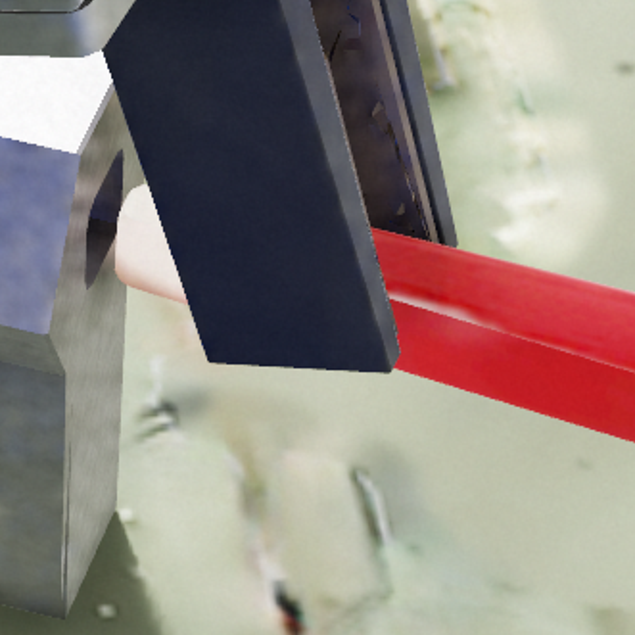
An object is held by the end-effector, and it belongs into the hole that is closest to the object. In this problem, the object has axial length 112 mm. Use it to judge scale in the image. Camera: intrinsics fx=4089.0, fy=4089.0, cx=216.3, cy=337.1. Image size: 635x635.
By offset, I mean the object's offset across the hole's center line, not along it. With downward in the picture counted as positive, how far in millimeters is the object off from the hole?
+0.9 mm
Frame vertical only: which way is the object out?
Toward the bottom
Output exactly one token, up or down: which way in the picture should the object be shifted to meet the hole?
up
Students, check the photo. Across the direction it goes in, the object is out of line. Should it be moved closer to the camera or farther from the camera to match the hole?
Closer
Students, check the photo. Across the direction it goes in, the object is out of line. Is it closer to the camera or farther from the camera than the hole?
Farther
